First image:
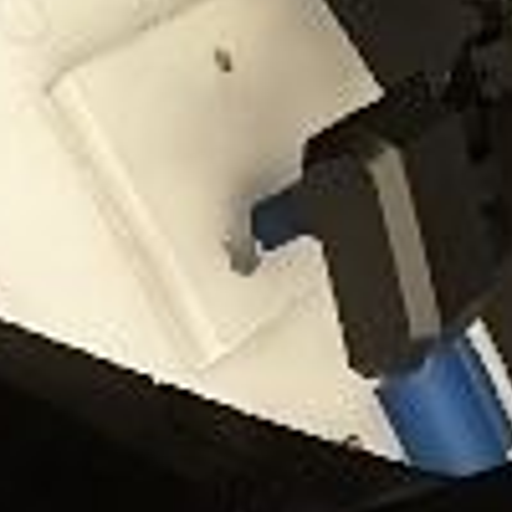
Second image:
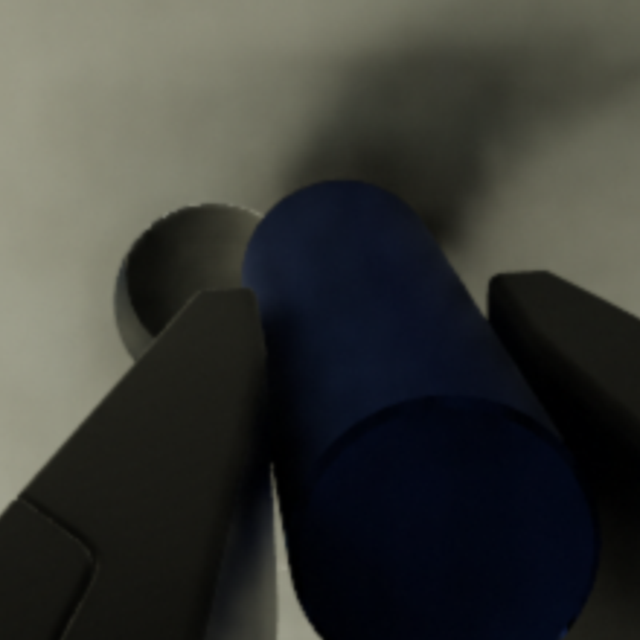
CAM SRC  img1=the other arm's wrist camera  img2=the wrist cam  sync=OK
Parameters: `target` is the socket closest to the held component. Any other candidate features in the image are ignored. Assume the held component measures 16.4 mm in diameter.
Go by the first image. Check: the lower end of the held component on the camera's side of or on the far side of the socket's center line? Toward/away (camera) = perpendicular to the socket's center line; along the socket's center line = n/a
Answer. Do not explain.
far side
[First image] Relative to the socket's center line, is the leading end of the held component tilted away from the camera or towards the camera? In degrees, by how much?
2 degrees towards
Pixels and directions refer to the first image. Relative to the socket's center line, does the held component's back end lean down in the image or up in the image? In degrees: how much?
7 degrees down
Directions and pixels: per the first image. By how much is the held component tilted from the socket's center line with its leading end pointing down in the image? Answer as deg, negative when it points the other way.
-7
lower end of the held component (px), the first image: x=264, y=227
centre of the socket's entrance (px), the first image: x=241, y=251
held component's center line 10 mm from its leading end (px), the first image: x=284, y=216
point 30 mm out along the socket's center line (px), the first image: x=297, y=209
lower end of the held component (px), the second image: x=339, y=274
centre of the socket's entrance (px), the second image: x=213, y=301
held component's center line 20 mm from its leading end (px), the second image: x=371, y=357
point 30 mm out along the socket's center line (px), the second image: x=209, y=386
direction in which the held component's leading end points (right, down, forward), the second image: [-0.02, -0.13, 0.99]
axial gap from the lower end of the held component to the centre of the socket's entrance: 5 mm
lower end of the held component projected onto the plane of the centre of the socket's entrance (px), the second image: x=335, y=265
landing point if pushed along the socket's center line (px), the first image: x=255, y=233
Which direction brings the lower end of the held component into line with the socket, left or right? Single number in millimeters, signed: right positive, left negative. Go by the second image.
-11
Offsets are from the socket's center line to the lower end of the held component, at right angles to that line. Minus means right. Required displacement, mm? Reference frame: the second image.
11 mm
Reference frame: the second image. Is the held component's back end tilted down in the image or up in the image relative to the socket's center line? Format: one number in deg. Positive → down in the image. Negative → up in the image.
7
